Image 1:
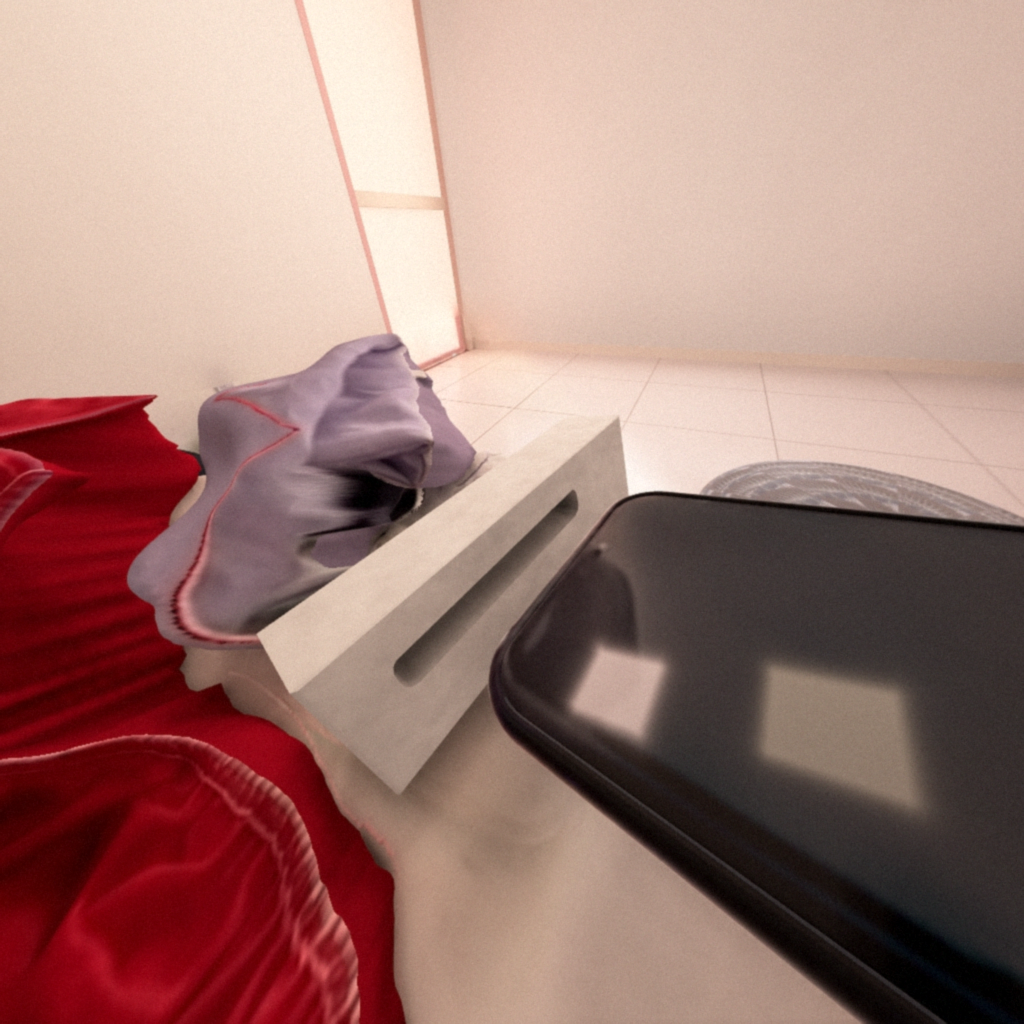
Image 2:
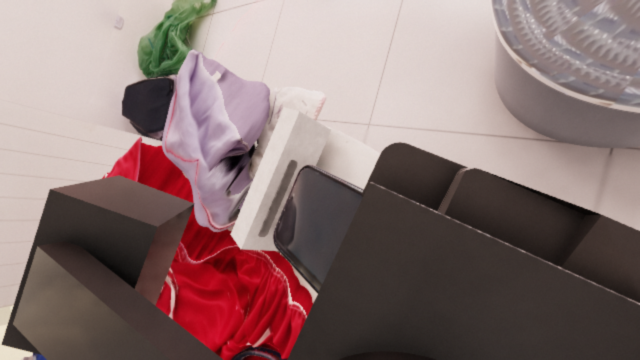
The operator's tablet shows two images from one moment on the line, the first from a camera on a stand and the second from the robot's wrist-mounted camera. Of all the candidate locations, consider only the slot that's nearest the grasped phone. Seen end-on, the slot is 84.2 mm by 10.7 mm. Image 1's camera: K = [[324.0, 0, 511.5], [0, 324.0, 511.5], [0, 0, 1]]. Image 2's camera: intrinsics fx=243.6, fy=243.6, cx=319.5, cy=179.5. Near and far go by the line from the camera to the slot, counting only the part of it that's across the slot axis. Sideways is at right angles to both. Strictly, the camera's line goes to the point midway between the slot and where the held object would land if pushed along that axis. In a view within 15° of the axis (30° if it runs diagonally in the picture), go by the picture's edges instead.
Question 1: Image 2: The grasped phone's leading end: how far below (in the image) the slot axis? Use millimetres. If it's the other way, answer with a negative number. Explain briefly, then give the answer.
Leading end at (288, 201), slot at (278, 199)
Gap along the axis ≈ 17.3 mm
Pushed straight in, it lands at (279, 194)
Its miss has a component of 4.4 px toward the top of the picture
Scale that way ≈ 1.02 px/mm
Offset = 4.4 / 1.02 = 4.3 mm
Answer: -4.3

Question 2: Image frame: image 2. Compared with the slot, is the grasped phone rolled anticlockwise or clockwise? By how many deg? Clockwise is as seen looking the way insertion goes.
1 degree anticlockwise

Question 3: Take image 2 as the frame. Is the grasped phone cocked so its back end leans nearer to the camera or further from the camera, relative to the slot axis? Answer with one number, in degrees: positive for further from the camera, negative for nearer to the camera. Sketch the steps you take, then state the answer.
If it were straight, the grasped phone would be seen about 41° from end-on
It's seen about 41° from end-on
Its back end leans 41 - 41 = 0°
Answer: 0
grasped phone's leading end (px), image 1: (564, 570)
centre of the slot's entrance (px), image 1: (509, 568)
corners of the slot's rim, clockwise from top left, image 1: (388, 667), (575, 487), (580, 510), (408, 694)
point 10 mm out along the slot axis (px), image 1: (535, 576)
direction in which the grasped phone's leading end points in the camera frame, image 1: [-0.74, -0.14, 0.65]
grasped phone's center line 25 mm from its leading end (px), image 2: (303, 213)
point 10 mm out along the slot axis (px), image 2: (283, 203)
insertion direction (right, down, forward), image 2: [-0.60, -0.34, 0.72]
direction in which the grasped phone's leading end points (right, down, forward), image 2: [-0.61, -0.33, 0.71]
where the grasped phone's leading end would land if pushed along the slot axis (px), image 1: (518, 556)
